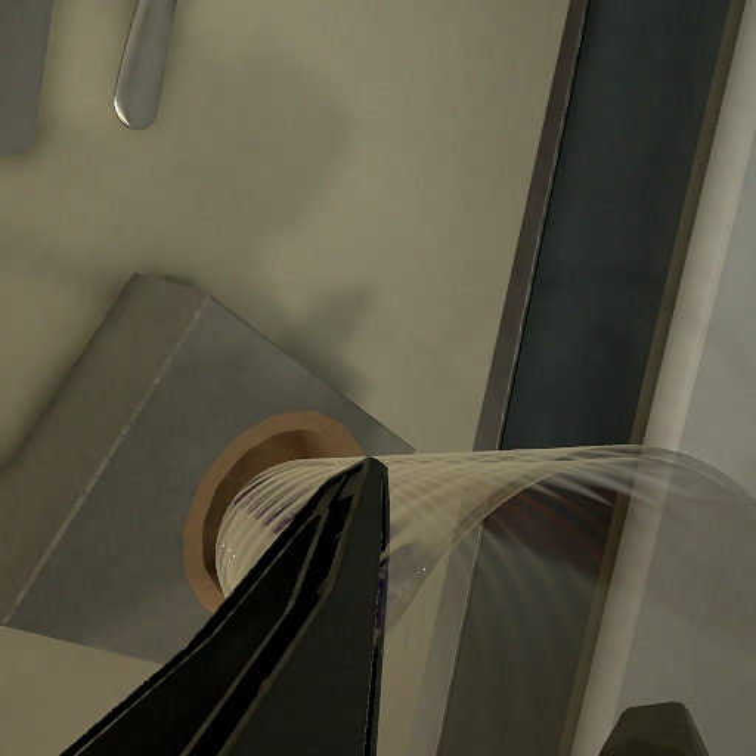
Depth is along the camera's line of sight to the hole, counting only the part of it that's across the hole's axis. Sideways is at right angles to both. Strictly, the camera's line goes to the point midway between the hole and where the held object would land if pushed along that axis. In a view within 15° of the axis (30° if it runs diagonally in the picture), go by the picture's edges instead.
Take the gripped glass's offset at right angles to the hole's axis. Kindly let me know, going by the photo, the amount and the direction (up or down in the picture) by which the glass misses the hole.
Down, 4.6 mm
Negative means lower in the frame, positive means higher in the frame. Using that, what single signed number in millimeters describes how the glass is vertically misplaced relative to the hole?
-4.6 mm
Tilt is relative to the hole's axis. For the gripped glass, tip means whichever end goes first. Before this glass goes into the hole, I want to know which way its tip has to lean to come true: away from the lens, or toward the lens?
Toward the lens
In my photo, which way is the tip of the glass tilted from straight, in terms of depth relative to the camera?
Away from the camera
